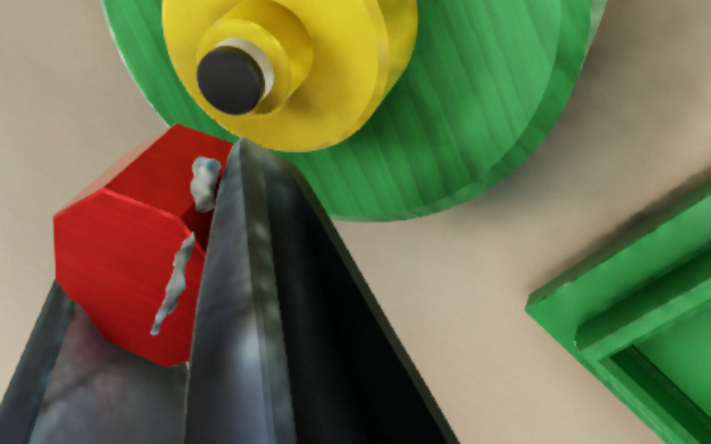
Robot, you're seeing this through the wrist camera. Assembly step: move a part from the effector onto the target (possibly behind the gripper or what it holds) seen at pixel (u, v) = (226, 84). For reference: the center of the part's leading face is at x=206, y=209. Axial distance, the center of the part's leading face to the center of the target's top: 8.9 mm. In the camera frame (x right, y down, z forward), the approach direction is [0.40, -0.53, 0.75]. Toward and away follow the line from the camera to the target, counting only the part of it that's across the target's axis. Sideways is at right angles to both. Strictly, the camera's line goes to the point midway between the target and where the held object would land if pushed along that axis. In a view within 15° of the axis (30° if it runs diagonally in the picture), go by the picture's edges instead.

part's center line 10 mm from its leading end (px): x=160, y=258
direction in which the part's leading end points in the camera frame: [0.42, -0.51, 0.75]
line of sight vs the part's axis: 44 degrees
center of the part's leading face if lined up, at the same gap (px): x=189, y=120
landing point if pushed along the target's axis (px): x=241, y=170
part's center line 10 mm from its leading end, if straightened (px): x=162, y=260
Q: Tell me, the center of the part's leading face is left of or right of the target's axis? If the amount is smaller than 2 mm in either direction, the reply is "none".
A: right
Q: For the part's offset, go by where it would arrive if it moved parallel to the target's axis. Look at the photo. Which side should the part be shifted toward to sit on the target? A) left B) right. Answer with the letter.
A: A
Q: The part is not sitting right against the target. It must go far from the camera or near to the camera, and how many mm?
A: Near to the camera, by 8 mm.
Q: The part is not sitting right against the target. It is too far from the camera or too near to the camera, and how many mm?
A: Too far from the camera, by 8 mm.
